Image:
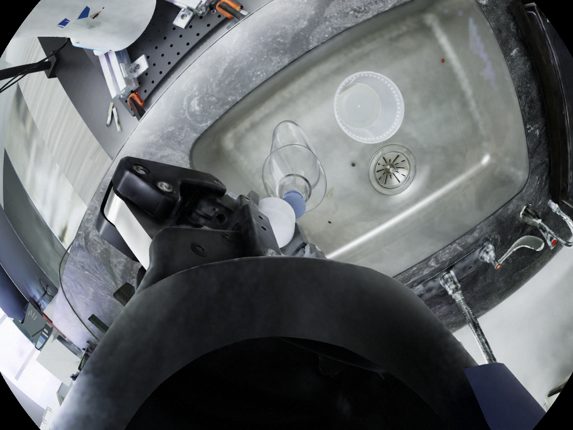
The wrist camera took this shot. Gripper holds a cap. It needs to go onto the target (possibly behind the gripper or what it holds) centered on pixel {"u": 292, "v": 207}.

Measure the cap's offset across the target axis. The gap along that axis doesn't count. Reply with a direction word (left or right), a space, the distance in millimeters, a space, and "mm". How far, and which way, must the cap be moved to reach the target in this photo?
right 13.2 mm
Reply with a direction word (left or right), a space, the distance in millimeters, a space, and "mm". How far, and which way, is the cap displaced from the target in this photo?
left 13.2 mm
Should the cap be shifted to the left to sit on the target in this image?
No
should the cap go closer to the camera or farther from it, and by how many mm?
closer to the camera, 2.8 mm
